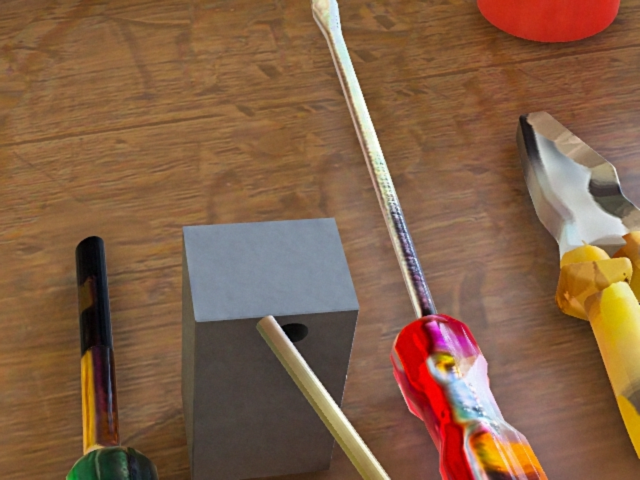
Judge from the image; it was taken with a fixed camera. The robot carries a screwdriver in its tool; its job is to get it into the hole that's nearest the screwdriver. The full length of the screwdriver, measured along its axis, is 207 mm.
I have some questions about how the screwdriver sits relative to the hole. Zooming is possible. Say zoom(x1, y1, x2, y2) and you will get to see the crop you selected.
zoom(190, 230, 370, 410)
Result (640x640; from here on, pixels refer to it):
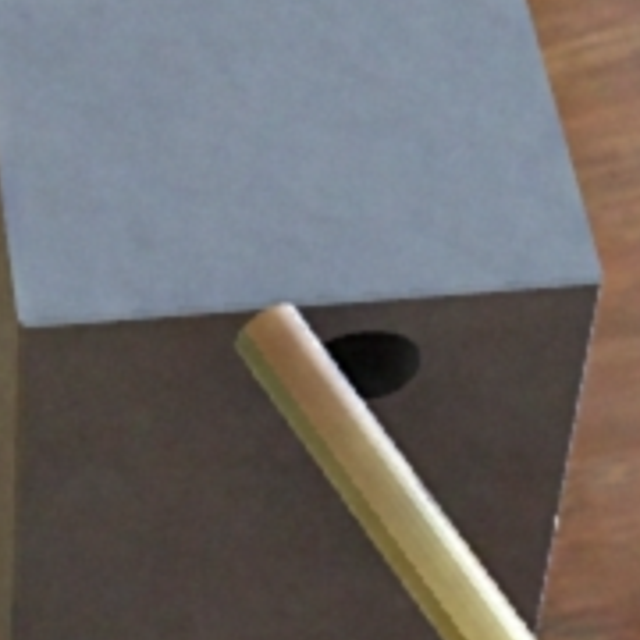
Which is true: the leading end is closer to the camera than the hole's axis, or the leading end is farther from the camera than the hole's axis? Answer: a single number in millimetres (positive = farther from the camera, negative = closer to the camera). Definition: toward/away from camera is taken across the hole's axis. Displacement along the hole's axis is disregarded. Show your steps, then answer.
Leading end at (263, 324), hole at (362, 366)
Gap along the axis ≈ 3.1 mm
Pushed straight in, it lands at (256, 287)
Its miss has a component of 99.1 px closer to the camera
Scale that way ≈ 9.76 px/mm
Offset = 99.1 / 9.76 = 10.2 mm
Final answer: -10.2
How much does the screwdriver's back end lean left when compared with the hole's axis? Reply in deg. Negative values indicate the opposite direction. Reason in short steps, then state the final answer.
Leading end at (263, 324)
10 mm back along its center line: (341, 445)
If it were straight, that would be at (286, 446)
The difference has a component of 53.2 px right
At about 16.09 px/mm, that's 53.2 / 16.09 = 3.3 mm
Its back end leans asin(3.3 / 10) = 19° that way, so its leading end points left
Final answer: -19
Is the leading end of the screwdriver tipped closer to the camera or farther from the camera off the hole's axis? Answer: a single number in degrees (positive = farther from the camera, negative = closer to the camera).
-12
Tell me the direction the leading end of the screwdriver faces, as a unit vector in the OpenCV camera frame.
[-0.51, -0.72, 0.47]
